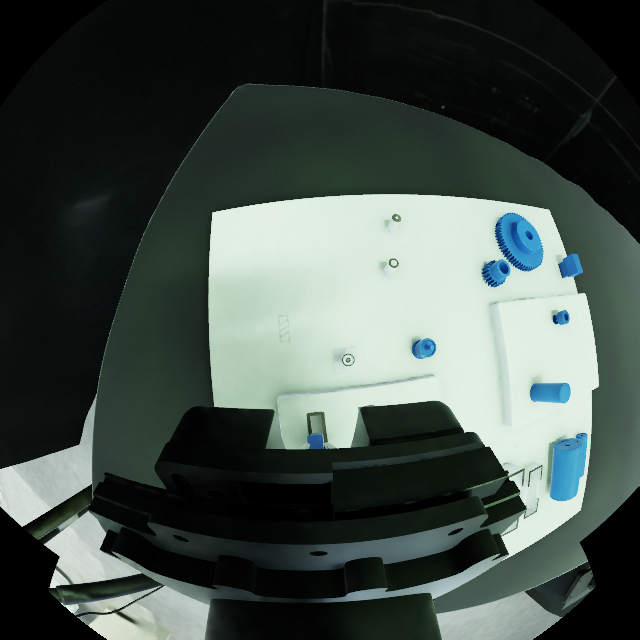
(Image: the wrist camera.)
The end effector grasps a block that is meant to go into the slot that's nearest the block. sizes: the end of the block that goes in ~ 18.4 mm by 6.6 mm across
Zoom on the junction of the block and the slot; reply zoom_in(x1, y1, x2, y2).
zoom_in(270, 380, 370, 480)
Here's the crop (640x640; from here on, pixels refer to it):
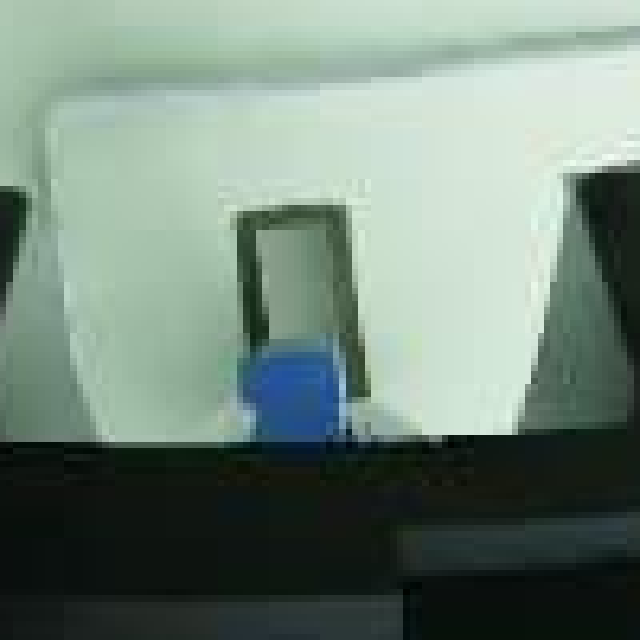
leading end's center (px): (302, 422)
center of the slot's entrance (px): (301, 315)
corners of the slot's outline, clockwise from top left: (256, 231), (327, 224), (346, 397), (276, 403)
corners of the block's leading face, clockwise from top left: (257, 344), (321, 335), (347, 497), (285, 506)
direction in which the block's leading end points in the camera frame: [-0.01, 0.17, 0.99]
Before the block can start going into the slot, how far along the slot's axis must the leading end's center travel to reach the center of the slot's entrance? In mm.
Unclear when looking along the axis: about 0 to 11 mm. A look from the side would settle it.
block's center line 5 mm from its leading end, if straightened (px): (302, 435)
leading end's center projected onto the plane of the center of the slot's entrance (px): (303, 405)
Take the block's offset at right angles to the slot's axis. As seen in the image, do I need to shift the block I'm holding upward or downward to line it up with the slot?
upward
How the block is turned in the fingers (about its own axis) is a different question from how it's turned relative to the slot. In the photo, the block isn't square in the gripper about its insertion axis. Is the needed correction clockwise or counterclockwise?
Clockwise
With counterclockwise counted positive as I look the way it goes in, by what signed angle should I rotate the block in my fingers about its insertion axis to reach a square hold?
-7°
